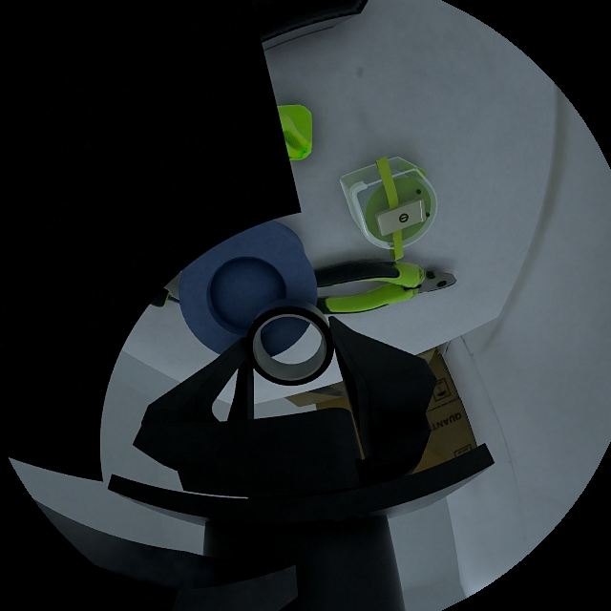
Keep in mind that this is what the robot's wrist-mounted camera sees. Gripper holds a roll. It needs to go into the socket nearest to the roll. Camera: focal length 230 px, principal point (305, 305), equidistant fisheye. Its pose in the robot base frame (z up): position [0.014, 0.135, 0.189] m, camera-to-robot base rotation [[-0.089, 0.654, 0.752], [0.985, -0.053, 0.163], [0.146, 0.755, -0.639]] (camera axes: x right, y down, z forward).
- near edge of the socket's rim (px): (243, 256)

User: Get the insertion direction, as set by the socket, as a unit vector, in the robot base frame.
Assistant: [0.53, 0.00, -0.85]

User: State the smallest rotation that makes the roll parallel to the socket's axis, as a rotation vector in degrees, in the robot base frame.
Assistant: [-7, 2, -5]
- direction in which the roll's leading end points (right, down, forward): [-0.02, -0.26, 0.97]
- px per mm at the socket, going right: 1.6

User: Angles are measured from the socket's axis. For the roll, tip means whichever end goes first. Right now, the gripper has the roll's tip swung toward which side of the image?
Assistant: Right

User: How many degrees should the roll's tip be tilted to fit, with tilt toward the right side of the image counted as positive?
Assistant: -9°

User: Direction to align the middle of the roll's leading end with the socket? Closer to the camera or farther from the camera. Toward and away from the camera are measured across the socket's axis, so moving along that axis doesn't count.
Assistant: closer
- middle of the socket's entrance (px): (246, 298)

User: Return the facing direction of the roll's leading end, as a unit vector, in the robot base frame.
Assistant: [0.56, 0.15, -0.81]
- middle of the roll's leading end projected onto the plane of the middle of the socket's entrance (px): (289, 333)
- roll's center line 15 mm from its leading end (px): (289, 347)
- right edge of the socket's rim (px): (287, 295)
